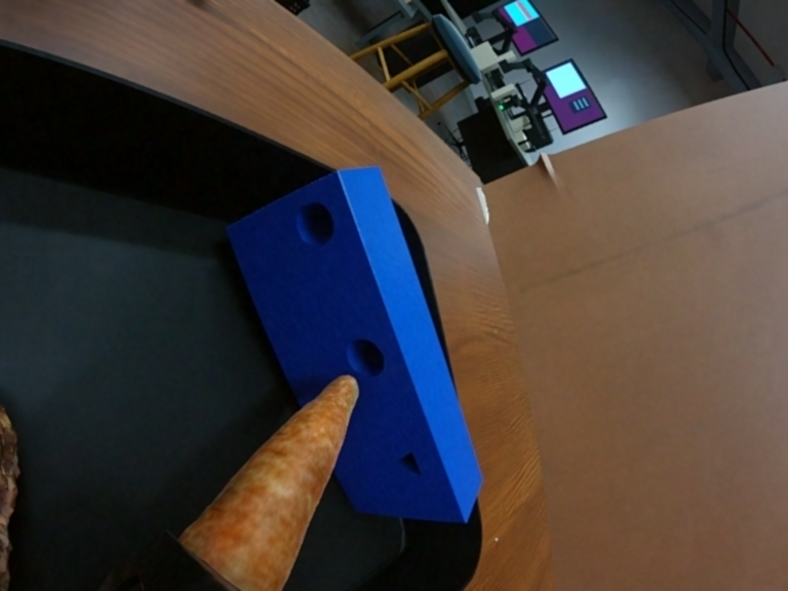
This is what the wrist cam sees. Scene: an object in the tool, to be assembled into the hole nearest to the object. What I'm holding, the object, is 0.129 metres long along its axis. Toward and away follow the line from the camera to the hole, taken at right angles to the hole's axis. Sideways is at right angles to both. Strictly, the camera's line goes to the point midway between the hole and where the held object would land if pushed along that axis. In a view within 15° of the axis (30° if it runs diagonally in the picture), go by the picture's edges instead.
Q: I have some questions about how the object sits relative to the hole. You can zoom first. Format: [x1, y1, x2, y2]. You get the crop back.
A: [230, 290, 420, 480]
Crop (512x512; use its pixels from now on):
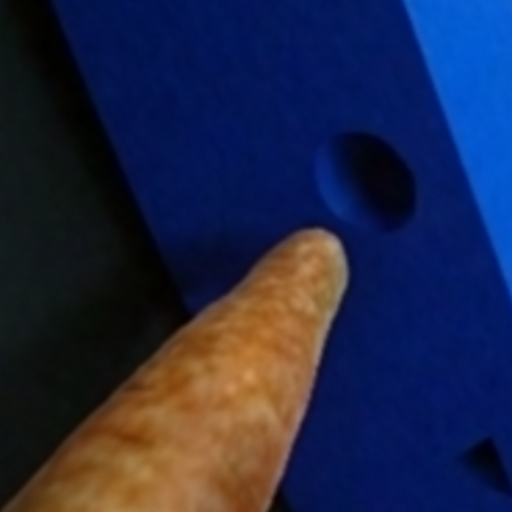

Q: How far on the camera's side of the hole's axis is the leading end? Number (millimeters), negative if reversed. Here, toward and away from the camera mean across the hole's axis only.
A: -6.8
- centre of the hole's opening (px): (364, 183)
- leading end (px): (326, 240)
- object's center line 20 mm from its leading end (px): (254, 354)
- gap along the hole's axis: 4.3 mm
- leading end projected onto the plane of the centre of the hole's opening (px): (344, 222)
